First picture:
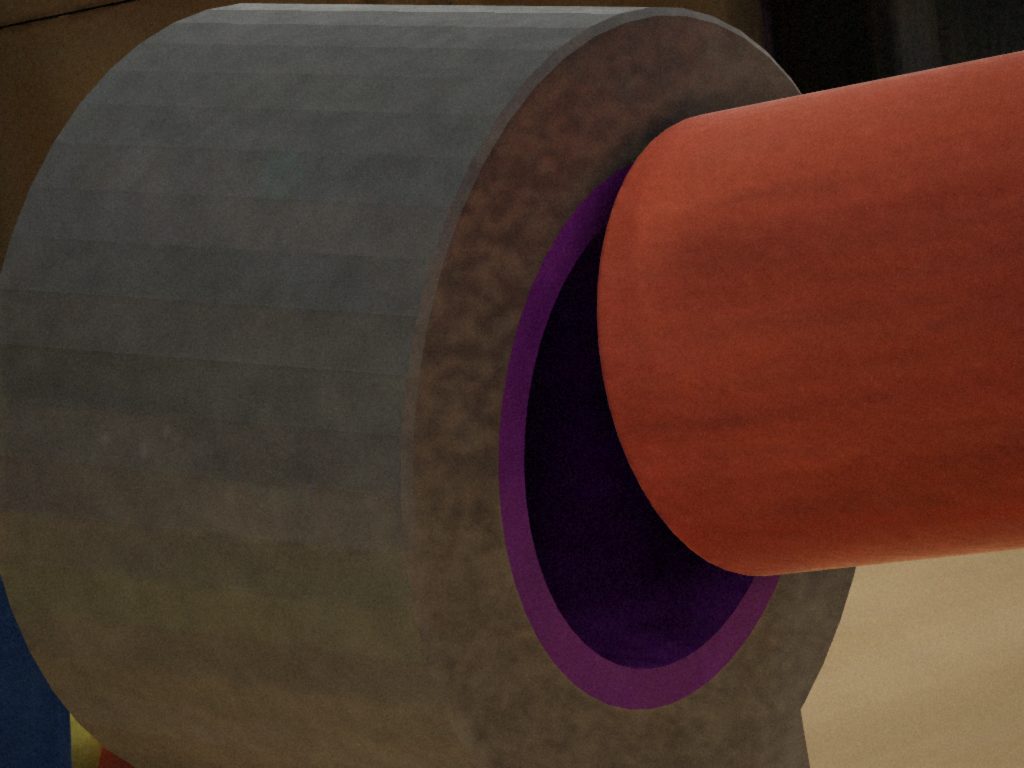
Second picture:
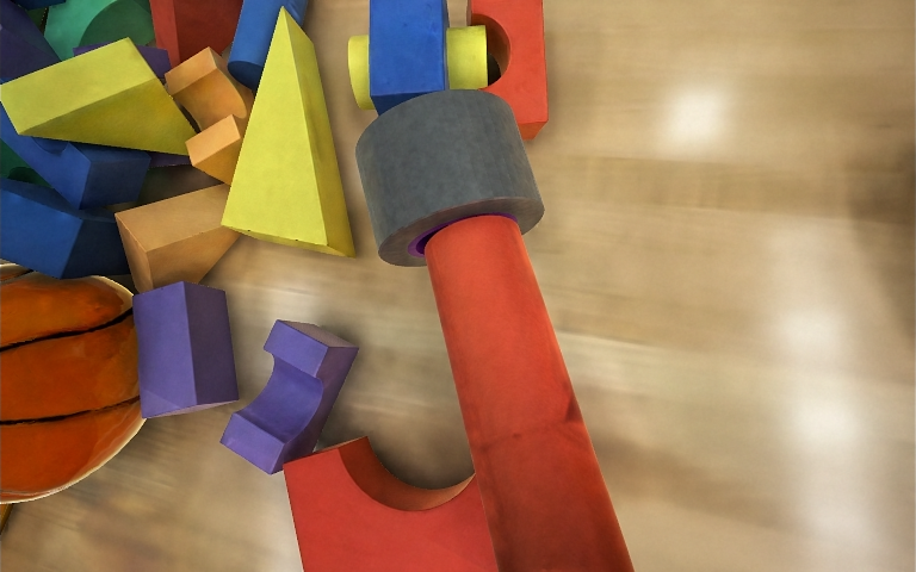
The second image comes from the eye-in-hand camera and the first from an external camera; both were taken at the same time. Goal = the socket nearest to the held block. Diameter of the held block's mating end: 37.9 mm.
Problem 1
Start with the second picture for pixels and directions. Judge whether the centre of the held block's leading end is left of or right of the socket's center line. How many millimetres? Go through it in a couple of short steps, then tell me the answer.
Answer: Leading end at [471, 241], socket at [462, 237]
Gap along the axis ≈ 5.0 mm
Pushed straight in, it lands at [468, 230]
Its miss has a component of 7.6 px right
Scale that way ≈ 2.53 px/mm
Offset = 7.6 / 2.53 = 3.0 mm
Final answer: 3.0 mm right
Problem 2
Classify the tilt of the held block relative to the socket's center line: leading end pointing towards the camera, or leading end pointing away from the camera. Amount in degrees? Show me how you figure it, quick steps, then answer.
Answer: If it were straight, the held block would be seen about 73° from end-on
It's seen about 63° from end-on
Its back end leans 73 - 63 = 10° towards the camera, so its leading end points away from the camera
Final answer: 10 degrees away
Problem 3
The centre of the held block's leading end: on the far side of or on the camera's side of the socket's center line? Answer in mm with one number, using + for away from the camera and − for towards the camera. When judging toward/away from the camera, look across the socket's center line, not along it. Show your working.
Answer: The second picture: leading end at [471, 241], socket at [462, 237]
The first picture: leading end at [734, 345], socket at [665, 431]
Let g be the gap along the axis, d the offset away from the second picture's camera, and s the offset to the right in the second picture
s ≈ 3.0 mm
In the second picture it looks 2.6 mm out along the axis: 0.95 g + 0.3 d = 2.6
In the first picture it looks -7.4 mm across the axis (down is positive): 0.98 d - 0.22 s = -7.4
Solving: g = 4.9 mm, d = -6.9 mm
Final answer: -6.9
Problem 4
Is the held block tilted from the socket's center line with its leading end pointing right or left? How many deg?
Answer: 0 degrees
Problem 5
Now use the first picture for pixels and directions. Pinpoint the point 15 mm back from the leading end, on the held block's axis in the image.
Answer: [891, 321]
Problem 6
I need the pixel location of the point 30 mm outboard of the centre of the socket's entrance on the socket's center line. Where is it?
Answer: [992, 460]
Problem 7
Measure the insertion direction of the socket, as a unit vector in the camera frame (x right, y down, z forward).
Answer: [-0.81, -0.06, 0.59]
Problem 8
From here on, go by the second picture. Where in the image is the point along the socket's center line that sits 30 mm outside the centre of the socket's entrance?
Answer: [482, 308]
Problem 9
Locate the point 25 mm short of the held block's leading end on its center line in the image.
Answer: [488, 300]
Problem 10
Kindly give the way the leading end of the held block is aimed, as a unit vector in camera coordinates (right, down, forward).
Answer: [-0.23, -0.90, 0.38]
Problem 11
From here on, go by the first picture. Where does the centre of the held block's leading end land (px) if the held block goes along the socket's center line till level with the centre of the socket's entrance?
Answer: [682, 342]
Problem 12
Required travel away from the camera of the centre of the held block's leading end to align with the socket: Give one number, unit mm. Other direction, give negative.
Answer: -1.5
